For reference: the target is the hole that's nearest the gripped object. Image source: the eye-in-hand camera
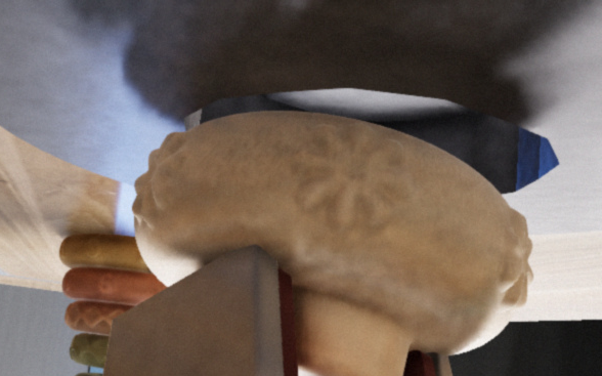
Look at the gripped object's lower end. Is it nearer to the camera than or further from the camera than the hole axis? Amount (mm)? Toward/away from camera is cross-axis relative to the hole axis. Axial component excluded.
10.8 mm nearer

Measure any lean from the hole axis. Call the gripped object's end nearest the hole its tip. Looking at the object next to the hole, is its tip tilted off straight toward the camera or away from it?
Its tip is tilted off away from the camera.

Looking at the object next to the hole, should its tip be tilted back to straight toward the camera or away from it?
Its tip should be tilted back toward the camera.

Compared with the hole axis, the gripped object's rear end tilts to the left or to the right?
left

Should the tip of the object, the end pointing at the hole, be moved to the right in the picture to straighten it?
No

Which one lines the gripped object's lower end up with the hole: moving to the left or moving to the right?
right

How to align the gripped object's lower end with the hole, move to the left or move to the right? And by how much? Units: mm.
3.2 mm right

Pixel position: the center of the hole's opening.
(362, 158)

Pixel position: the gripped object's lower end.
(336, 193)

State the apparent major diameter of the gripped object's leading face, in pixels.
339

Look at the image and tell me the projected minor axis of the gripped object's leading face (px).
143

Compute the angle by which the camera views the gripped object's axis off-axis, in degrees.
66

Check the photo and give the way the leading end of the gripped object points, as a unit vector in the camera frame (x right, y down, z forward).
[0.23, -0.90, 0.38]

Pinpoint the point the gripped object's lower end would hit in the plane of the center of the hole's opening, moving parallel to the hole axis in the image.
(342, 134)

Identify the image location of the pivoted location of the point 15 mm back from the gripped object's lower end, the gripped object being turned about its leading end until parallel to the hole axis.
(325, 300)
